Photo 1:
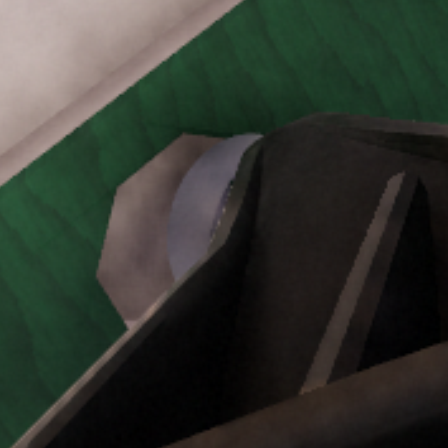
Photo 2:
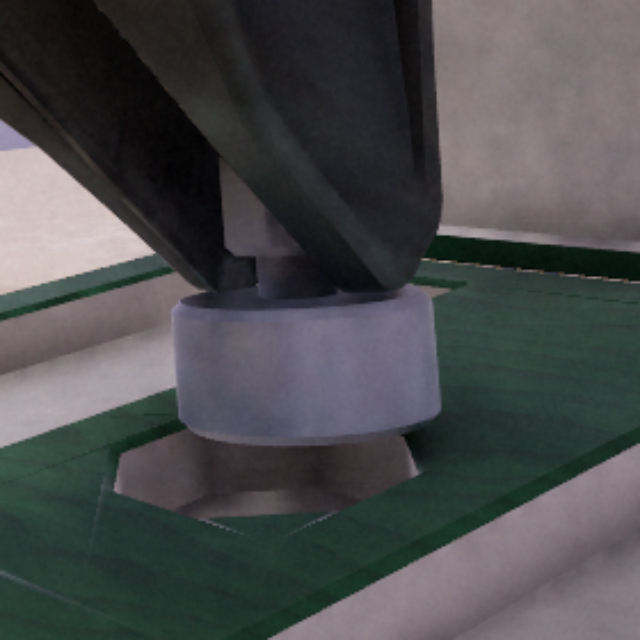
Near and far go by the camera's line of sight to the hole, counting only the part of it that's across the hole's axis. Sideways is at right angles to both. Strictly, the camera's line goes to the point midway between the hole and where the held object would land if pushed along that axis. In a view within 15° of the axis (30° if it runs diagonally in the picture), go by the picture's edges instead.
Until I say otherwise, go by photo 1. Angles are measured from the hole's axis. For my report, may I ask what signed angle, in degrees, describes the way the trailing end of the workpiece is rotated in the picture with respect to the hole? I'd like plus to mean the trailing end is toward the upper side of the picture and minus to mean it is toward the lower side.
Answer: +6.7°
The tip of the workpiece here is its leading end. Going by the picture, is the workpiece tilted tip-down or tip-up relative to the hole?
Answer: tip-down
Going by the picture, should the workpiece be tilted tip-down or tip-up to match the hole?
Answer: tip-up
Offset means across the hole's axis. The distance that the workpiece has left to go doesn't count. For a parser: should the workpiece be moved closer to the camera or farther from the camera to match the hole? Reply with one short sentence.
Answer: It should be moved closer to the camera.
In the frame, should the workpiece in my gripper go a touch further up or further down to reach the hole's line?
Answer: down
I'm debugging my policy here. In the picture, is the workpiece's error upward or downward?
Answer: Upward
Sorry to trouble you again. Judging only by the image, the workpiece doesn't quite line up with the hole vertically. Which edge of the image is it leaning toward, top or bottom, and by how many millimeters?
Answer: Top, 5 mm
